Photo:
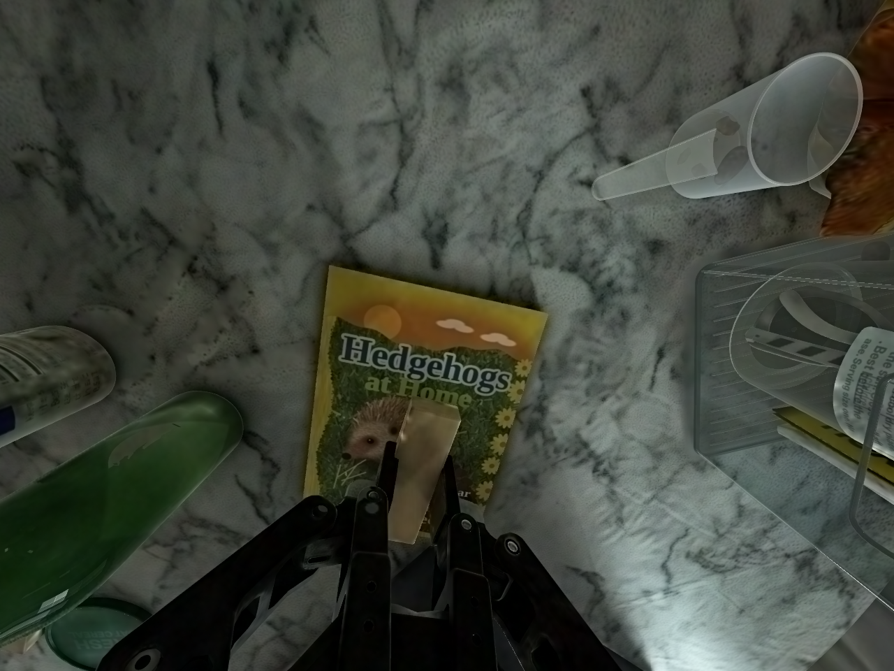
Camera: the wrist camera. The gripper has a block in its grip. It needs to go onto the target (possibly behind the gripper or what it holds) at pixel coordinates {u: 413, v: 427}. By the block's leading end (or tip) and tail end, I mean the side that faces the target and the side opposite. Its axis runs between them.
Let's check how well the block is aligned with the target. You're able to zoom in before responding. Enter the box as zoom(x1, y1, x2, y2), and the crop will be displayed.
zoom(140, 140, 660, 660)
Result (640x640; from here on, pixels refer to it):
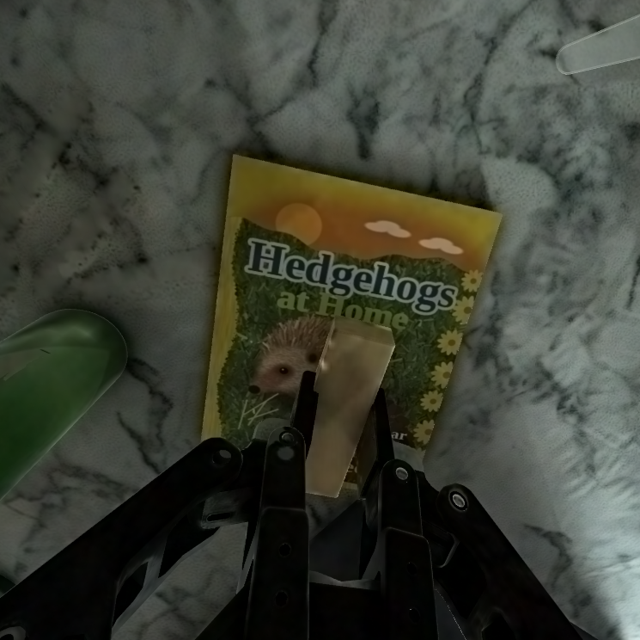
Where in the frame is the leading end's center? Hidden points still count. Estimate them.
(336,395)
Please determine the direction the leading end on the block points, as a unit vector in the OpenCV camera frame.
[-0.09, -0.23, 0.97]
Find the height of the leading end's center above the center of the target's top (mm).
35.6 mm
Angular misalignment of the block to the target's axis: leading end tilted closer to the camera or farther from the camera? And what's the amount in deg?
Farther, 3.7°
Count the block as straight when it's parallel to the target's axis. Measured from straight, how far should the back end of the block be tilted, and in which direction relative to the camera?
3.7°, away from the camera
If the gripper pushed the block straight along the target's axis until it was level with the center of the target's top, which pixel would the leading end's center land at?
(340,349)
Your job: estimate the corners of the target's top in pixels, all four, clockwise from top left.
(232,153), (504,213), (411,497), (196,470)
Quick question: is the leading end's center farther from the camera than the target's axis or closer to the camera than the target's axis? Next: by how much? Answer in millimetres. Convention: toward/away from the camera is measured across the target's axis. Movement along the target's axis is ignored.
Closer, 2.7 mm
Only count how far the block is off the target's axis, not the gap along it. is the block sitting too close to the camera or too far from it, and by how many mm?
too close to the camera, 2.7 mm
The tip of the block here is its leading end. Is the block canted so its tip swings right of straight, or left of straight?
Left
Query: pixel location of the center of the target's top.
(336,353)
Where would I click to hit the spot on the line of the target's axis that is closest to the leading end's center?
(331,400)
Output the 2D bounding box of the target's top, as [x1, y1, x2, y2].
[196, 153, 504, 497]
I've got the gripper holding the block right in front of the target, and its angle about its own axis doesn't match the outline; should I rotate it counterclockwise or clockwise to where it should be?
Rotate it 6.5° counterclockwise.
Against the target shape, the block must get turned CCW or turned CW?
CCW
